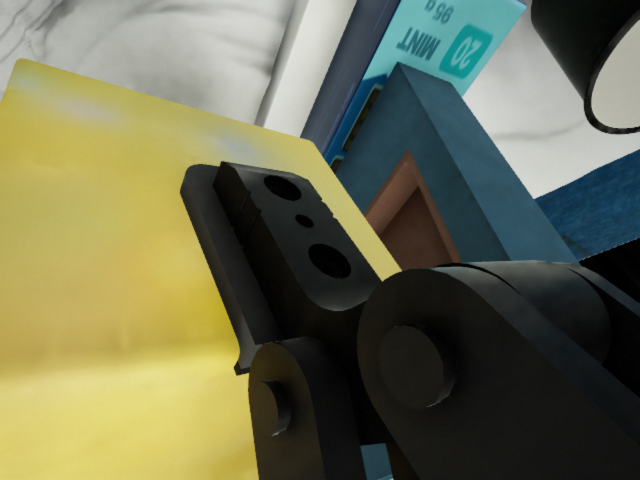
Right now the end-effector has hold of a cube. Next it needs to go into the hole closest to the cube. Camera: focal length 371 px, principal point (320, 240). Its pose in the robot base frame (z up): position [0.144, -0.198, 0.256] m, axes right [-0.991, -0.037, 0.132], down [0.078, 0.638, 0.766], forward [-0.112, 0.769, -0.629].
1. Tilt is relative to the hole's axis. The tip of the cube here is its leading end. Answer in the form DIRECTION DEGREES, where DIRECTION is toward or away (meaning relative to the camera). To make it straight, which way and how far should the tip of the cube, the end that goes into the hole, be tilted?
toward 12
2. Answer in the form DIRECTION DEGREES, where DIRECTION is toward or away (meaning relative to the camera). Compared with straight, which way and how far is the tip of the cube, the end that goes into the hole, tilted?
away 12
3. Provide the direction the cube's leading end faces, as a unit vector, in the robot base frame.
[-0.87, 0.47, -0.19]
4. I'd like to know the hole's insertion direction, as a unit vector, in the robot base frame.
[-0.93, 0.36, 0.00]
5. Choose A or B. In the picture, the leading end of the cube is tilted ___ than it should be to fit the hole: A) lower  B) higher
B
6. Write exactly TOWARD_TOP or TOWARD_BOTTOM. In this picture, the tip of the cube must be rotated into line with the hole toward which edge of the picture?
TOWARD_BOTTOM
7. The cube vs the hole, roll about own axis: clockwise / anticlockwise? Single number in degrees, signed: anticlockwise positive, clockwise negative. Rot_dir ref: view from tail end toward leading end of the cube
9
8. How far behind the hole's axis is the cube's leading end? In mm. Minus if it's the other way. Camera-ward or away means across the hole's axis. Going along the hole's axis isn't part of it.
-23.8
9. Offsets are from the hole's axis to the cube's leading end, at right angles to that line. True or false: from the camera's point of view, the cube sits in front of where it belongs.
True
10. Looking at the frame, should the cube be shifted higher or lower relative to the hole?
Higher
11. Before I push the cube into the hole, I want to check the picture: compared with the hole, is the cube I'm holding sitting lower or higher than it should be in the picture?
lower
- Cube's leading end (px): (305, 304)
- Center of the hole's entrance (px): (381, 292)
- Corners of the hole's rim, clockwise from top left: (406, 158), (487, 339), (356, 422), (328, 269)
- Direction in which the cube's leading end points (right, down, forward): [0.82, 0.09, 0.57]
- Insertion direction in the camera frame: [0.91, 0.15, 0.38]
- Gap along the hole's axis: 41.1 mm
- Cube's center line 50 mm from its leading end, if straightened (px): (114, 286)
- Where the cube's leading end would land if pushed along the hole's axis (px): (418, 315)
